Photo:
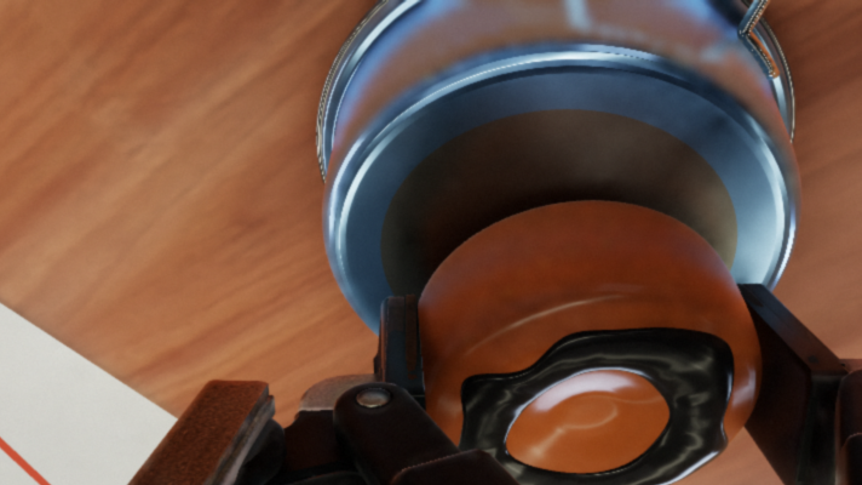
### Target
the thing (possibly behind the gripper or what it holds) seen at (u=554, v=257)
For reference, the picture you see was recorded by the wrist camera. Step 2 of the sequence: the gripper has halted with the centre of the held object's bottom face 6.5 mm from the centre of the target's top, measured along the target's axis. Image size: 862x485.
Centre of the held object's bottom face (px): x=568, y=316
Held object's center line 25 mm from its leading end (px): x=591, y=423
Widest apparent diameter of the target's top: 468 px
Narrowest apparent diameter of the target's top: 343 px
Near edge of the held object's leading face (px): x=559, y=197
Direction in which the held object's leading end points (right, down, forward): [-0.01, -0.67, 0.74]
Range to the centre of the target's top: 16.8 cm
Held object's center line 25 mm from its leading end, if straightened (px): x=576, y=424
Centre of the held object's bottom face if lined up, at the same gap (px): x=555, y=281
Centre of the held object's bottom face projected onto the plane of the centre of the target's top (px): x=566, y=292
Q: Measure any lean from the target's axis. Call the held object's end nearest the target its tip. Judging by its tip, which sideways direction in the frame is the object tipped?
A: Left
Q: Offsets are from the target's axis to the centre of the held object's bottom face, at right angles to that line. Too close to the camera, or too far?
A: Too far.
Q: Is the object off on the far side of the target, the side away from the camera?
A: Yes
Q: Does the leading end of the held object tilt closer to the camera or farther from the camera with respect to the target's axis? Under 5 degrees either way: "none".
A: none
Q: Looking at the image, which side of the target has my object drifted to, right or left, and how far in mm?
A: Right, 1.8 mm
